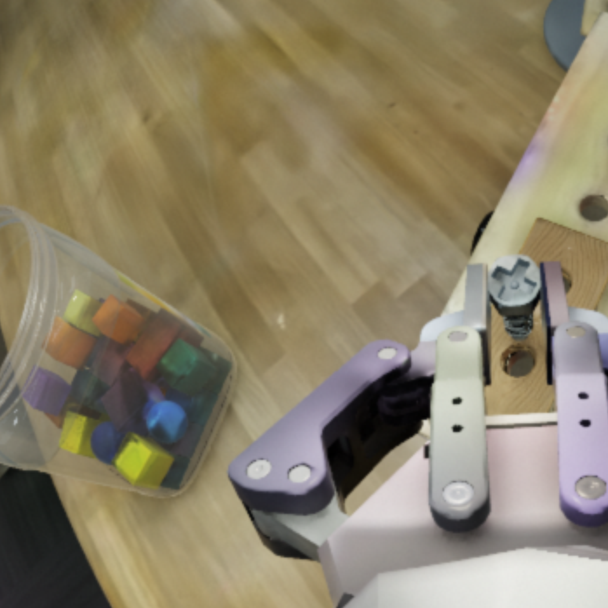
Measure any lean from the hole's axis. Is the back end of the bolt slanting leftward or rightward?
It slants rightward.
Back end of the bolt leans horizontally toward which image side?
Right
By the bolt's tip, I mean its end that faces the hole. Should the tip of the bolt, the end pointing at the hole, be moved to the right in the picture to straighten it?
Yes
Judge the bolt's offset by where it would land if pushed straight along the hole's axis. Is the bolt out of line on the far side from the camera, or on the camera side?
On the far side from the camera, 10.3 mm.
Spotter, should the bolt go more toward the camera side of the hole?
Yes
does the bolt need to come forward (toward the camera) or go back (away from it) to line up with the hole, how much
forward, 10.3 mm
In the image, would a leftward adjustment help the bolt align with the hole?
Yes
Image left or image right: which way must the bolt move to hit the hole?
Image left
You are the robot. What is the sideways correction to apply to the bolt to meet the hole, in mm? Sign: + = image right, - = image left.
-4.6 mm
